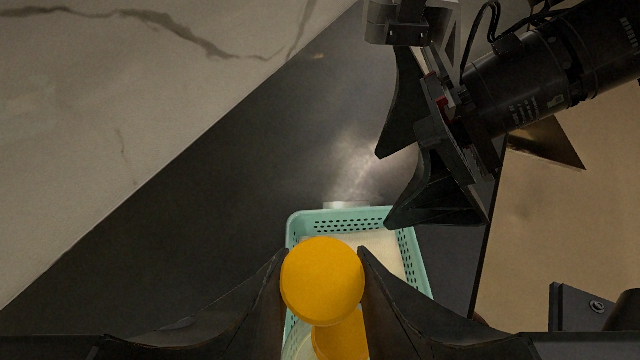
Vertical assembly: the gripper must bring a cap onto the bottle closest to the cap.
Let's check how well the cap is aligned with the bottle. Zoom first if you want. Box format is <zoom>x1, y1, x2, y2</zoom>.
<zoom>250, 170, 440, 360</zoom>
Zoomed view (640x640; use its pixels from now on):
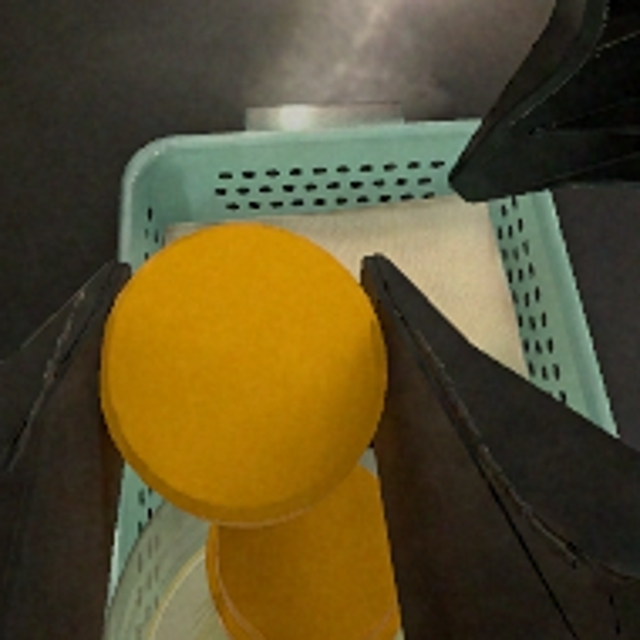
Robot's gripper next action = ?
Tilt the cap's top 13° farther from the camera, pivoting on its bottom. Move the cap 0.79 cm right and 1.03 cm closer to the camera. Then push it straight on.
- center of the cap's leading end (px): (245, 382)
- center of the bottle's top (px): (309, 542)
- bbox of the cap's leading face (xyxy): [115, 254, 375, 527]
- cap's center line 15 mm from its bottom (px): (241, 360)
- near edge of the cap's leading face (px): (248, 528)
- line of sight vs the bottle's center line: 14°
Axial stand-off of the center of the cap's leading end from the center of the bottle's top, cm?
Hard to tell when looking along the axis: probably 2.00 to 3.80 cm. A look from the side would settle it.
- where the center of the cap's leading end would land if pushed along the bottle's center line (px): (253, 469)
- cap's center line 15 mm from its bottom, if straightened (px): (240, 330)
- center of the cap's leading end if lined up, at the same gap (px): (312, 466)
